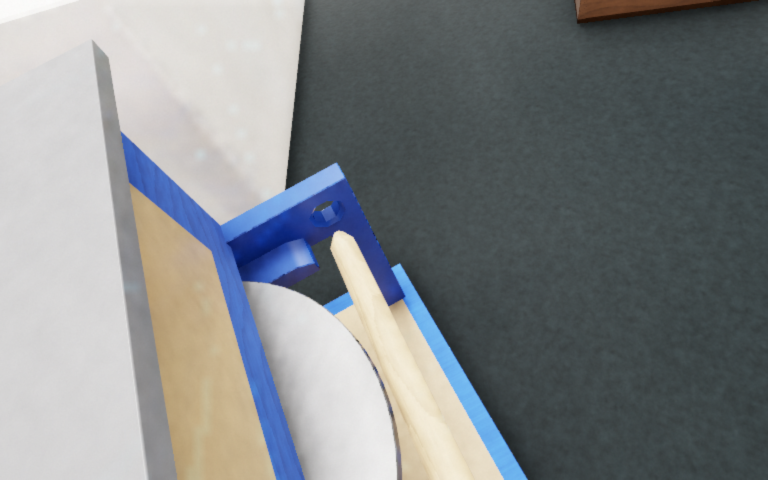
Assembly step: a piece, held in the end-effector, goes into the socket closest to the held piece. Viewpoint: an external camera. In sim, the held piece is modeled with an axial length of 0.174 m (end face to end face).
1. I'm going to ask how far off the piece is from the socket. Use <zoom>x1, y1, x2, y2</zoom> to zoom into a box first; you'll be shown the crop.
<zoom>250, 180, 380, 310</zoom>
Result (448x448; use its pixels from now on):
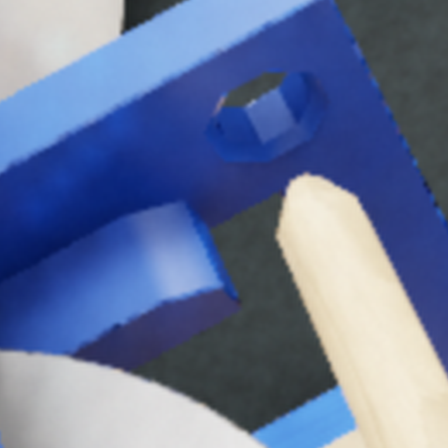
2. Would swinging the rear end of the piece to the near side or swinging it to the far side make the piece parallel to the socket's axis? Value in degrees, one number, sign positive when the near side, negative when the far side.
-12.3
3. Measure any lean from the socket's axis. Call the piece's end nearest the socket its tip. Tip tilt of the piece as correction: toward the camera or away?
As correction, the tip should be tilted 12.3° toward the camera.
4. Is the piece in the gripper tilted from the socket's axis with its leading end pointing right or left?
Right
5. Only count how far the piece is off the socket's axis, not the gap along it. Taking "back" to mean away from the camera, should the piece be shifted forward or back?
forward
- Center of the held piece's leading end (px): [304, 188]
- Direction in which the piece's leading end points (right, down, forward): [-0.35, -0.61, 0.71]
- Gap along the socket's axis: 8 mm
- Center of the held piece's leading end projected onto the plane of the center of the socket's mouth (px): [272, 126]
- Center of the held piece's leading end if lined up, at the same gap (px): [299, 178]
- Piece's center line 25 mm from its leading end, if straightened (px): [412, 399]
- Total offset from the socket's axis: 2 mm
